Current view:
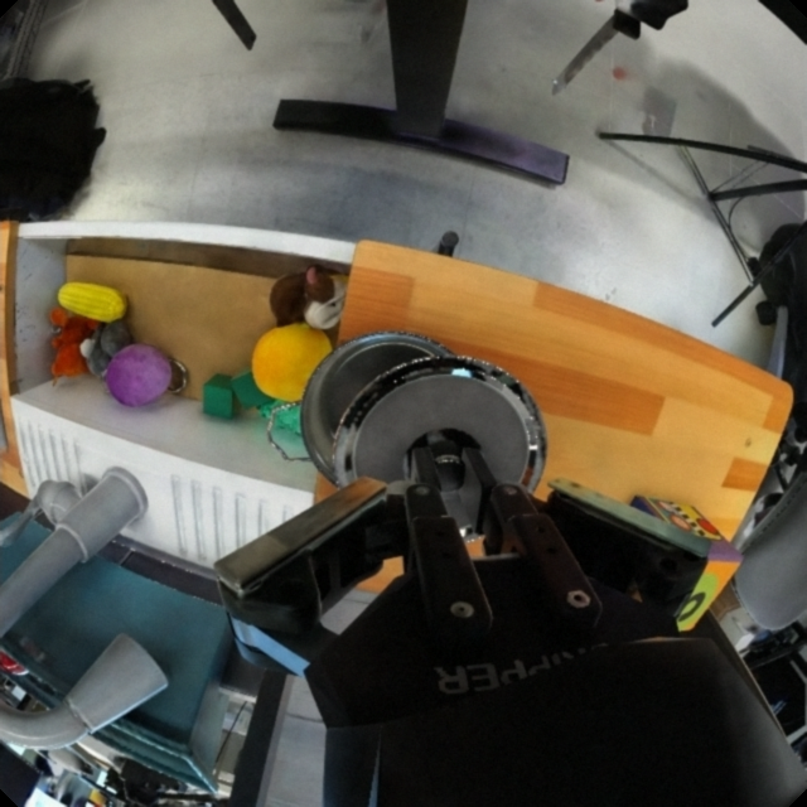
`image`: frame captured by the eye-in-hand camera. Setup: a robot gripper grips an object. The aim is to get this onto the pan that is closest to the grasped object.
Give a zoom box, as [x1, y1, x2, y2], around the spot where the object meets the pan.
[270, 290, 730, 750]
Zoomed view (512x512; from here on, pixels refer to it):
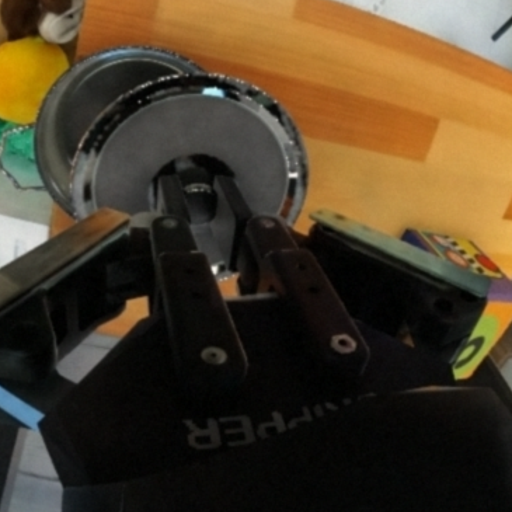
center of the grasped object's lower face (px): [192, 191]
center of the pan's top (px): [135, 151]
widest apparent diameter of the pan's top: 210 px
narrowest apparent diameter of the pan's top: 194 px
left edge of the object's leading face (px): [72, 199]
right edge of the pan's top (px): [241, 146]
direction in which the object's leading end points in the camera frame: [-0.05, -0.34, 0.94]
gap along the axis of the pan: 31.0 mm
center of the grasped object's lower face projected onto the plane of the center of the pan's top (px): [187, 161]
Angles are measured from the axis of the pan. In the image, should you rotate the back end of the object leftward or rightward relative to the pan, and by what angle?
Leftward, 3°
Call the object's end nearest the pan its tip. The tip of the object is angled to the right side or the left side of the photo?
It is angled to the left side.
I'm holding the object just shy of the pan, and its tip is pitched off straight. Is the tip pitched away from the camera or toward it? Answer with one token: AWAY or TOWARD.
TOWARD
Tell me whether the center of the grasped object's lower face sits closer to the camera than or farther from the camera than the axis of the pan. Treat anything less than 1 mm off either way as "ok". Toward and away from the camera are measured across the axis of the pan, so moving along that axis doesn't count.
farther
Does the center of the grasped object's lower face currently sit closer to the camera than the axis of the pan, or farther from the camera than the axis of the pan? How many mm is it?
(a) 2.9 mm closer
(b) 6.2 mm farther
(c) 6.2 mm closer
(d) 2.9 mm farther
b
